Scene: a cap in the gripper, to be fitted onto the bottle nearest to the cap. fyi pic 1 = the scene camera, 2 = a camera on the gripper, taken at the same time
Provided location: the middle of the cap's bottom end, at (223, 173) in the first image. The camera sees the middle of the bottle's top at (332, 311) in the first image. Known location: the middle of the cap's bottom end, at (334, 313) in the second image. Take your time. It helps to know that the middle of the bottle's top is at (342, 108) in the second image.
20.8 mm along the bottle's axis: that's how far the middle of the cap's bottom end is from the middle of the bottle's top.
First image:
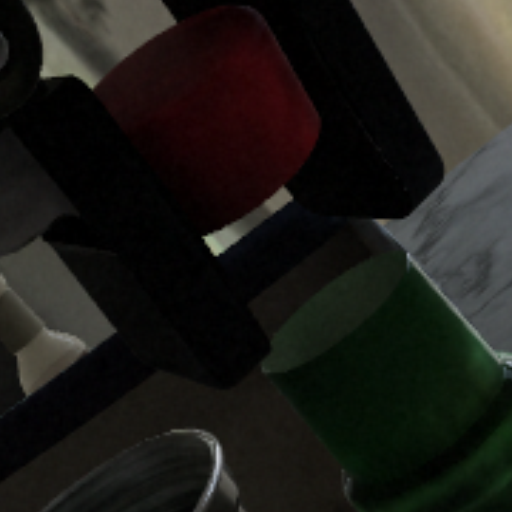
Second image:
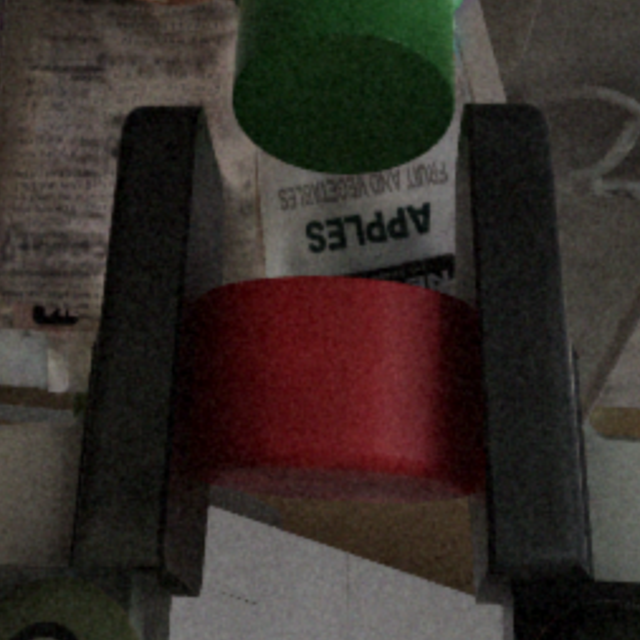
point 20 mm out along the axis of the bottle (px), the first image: (221, 180)
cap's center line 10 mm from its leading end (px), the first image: (176, 102)
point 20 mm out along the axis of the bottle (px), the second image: (336, 290)
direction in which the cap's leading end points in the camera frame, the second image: [0.07, -0.90, 0.43]
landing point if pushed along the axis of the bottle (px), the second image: (340, 123)
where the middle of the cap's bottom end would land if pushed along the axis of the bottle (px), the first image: (340, 311)

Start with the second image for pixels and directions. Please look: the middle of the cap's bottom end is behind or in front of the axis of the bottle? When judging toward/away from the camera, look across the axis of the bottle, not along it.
behind

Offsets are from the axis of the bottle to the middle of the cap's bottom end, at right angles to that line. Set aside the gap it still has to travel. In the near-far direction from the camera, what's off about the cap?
It's too far from the camera.

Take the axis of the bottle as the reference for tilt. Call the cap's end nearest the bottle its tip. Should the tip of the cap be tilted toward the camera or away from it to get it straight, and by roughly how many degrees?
Away from the camera, 17.1°

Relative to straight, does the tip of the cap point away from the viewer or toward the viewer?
toward

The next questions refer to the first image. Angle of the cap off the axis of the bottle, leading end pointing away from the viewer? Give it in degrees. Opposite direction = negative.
15.9

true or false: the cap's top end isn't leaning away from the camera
true

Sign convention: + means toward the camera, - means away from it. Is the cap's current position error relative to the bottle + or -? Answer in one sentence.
The error is +.

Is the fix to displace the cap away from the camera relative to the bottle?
Yes
